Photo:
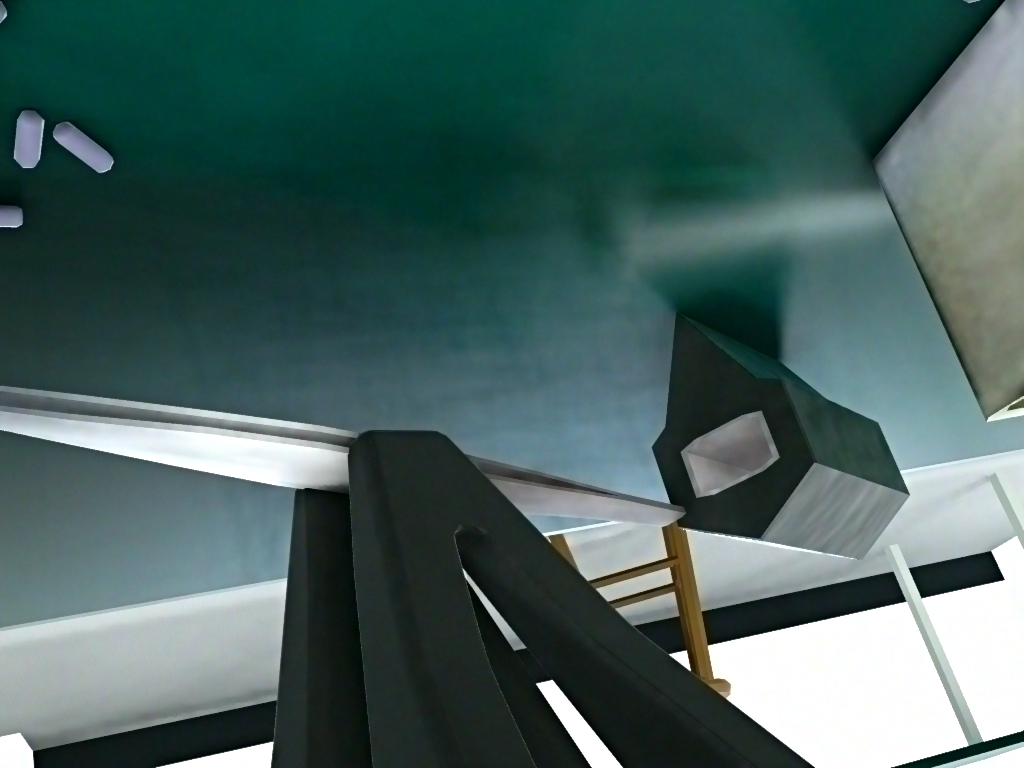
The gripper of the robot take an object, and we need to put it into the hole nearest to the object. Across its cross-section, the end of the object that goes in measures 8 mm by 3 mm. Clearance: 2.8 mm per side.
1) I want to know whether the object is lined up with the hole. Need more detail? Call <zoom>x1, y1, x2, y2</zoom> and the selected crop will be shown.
<zoom>540, 360, 860, 680</zoom>
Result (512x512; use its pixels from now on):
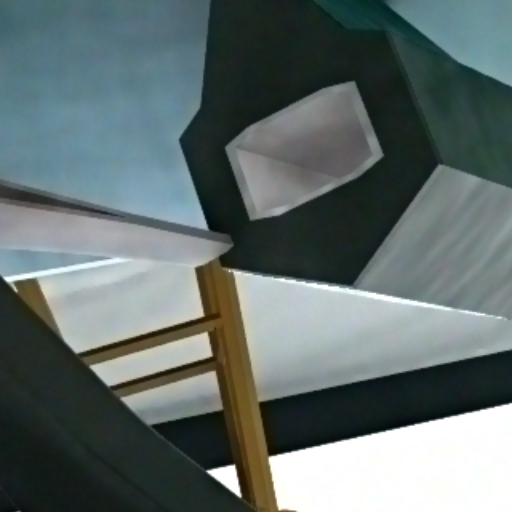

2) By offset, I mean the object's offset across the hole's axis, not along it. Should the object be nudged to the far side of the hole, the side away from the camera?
No

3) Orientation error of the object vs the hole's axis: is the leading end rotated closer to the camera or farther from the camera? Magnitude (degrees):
Closer, 5 degrees

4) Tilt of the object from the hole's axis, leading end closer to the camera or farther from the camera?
Closer

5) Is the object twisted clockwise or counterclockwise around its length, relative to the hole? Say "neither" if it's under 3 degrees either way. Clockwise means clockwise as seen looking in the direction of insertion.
neither

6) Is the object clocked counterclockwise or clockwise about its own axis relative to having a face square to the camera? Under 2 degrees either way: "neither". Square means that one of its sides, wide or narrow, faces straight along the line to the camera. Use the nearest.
Counterclockwise

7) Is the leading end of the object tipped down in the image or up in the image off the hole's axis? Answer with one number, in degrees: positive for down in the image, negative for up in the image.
-2

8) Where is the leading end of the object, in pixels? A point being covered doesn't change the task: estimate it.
[212, 251]

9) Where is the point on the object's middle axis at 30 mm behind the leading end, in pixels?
[16, 219]

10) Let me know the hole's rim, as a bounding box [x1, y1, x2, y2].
[232, 83, 375, 217]

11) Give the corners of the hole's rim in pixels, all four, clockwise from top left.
[232, 141], [345, 83], [375, 161], [259, 217]

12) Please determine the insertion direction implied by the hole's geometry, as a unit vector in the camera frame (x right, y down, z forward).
[0.62, 0.19, 0.76]

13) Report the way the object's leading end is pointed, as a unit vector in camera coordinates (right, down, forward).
[0.69, 0.18, 0.70]

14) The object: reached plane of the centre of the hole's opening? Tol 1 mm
Yes

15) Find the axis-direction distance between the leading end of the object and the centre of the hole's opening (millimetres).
0.3 mm

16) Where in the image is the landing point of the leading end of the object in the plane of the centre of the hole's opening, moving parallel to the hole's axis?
[214, 251]
